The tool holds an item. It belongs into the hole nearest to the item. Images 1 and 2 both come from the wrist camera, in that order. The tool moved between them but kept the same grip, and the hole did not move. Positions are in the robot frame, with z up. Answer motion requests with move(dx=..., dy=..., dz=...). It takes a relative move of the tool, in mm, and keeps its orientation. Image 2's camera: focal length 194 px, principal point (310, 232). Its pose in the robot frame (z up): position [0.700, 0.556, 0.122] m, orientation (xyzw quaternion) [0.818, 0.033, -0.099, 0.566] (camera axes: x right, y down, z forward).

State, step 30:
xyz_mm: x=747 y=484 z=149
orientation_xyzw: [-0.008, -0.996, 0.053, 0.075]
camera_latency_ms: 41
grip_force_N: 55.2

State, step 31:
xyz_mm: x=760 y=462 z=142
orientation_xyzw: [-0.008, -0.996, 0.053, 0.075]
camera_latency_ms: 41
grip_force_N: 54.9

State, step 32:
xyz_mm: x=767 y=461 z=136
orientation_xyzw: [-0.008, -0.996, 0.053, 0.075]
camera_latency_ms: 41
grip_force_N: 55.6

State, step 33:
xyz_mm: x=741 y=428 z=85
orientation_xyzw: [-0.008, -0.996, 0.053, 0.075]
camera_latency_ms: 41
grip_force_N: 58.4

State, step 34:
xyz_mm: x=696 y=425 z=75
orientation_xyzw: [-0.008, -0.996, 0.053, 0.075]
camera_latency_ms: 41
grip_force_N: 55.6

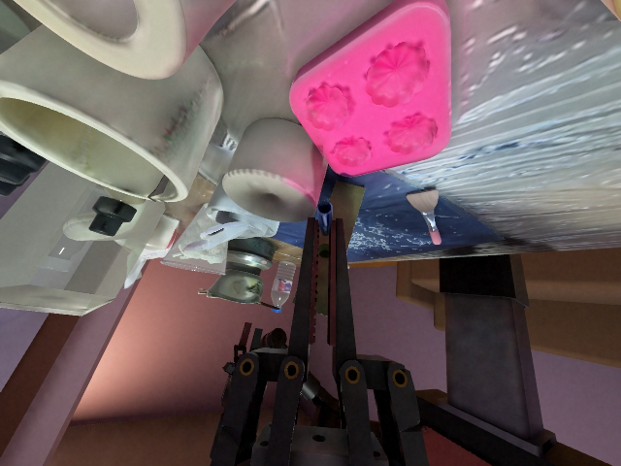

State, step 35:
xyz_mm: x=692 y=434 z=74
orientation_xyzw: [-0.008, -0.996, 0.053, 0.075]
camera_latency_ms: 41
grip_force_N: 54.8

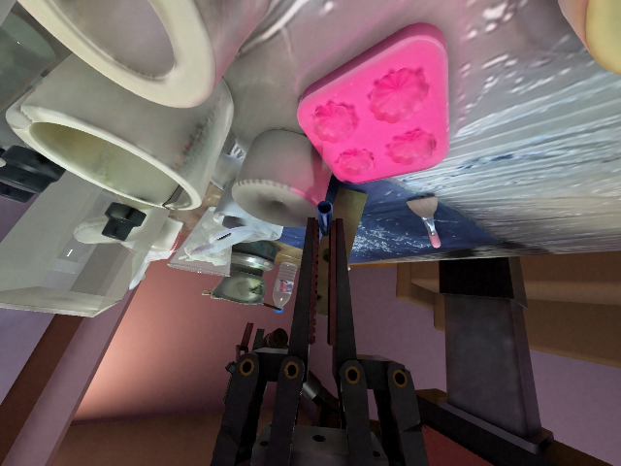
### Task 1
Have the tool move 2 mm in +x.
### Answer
move(dx=2, dy=0, dz=0)

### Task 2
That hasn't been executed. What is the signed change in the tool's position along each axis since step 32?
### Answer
x=-75 y=-27 z=-62
